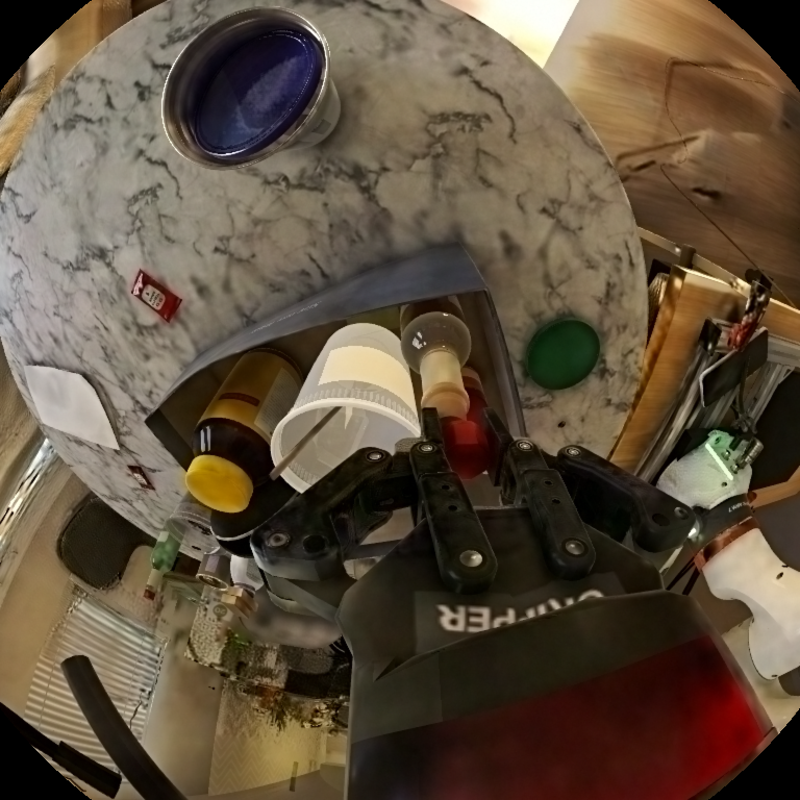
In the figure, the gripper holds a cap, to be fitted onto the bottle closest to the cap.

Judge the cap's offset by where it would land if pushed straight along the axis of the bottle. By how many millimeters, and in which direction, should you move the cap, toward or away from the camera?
4 mm away from the camera

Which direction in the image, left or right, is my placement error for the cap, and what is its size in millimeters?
Right, 4 mm

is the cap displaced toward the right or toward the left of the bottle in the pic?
toward the right

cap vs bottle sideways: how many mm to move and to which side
4 mm, left
